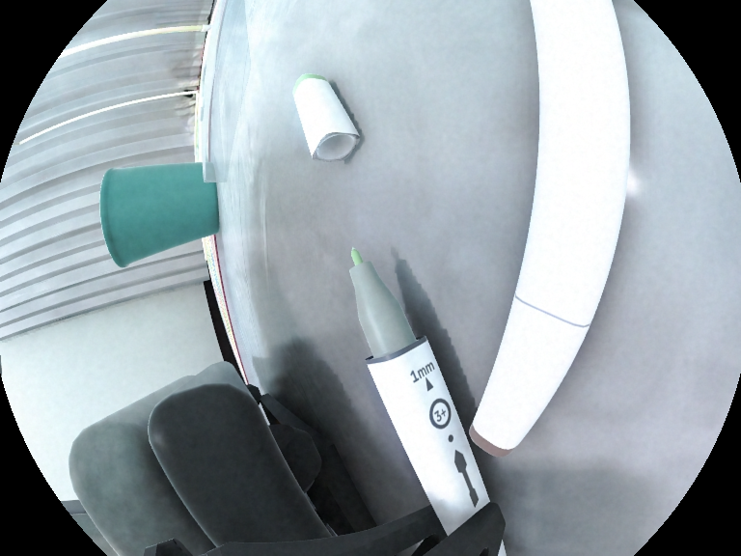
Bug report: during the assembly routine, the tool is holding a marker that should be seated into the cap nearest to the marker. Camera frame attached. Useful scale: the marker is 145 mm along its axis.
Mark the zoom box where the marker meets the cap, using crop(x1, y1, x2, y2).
crop(210, 100, 520, 410)
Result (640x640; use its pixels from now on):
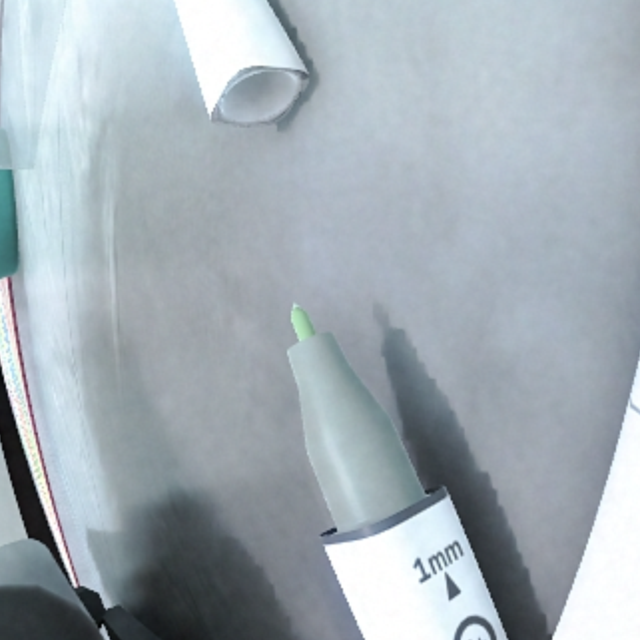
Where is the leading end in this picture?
[293, 302]
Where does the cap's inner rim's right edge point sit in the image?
[297, 84]
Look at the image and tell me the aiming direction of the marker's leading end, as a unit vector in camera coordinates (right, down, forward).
[-0.38, -0.91, 0.17]
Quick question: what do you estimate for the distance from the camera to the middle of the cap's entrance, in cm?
9.1 cm
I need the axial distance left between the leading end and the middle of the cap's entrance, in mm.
34.7 mm
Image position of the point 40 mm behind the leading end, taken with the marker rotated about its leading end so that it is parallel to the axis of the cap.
[402, 584]
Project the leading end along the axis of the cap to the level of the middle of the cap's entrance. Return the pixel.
[219, 105]
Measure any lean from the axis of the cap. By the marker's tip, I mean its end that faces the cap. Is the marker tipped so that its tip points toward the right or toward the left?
Its tip points toward the left.
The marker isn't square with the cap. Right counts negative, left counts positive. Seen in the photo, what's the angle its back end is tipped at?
-2°
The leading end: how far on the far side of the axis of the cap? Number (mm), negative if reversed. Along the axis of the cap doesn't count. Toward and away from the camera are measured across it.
-2.3
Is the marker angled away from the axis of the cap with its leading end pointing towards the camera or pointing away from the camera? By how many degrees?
Away, 2°
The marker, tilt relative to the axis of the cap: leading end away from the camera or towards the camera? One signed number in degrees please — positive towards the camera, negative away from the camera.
-2
